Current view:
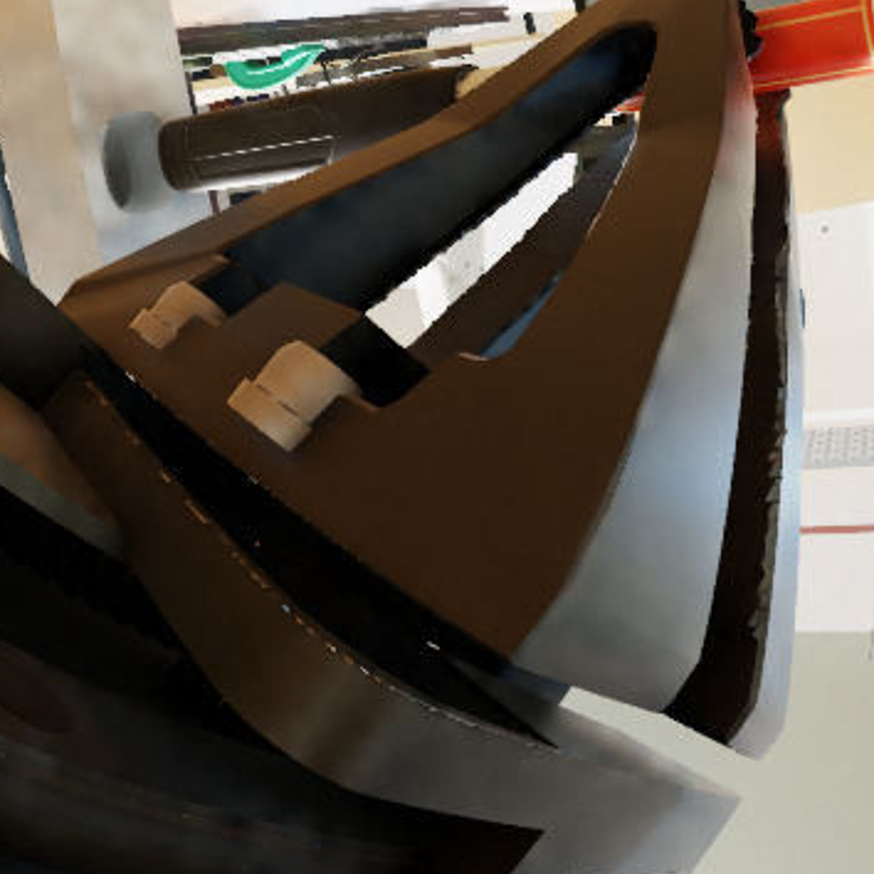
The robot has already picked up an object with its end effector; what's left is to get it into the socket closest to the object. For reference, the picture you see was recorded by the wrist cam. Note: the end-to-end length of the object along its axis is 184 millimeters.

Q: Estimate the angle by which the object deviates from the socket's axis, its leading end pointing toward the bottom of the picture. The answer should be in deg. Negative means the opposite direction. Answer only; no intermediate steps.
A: -0.2
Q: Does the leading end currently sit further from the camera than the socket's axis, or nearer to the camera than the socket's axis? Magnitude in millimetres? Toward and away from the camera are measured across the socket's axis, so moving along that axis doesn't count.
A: further, 9 mm
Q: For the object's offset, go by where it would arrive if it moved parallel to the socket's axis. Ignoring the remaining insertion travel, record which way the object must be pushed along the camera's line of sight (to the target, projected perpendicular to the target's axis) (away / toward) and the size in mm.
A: Toward, 9 mm
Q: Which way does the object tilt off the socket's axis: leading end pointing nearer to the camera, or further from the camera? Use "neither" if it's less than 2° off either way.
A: neither
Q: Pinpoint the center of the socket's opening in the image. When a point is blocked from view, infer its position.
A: (139, 161)
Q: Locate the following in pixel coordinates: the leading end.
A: (175, 156)
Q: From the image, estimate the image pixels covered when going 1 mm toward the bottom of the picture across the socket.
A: 4.7
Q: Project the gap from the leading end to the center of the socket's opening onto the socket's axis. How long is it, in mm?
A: 0 mm
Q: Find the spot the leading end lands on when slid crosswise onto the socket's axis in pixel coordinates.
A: (140, 161)
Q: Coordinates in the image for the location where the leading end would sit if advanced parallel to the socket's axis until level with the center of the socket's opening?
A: (175, 156)
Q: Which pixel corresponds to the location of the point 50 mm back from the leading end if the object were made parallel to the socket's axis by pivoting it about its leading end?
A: (325, 129)
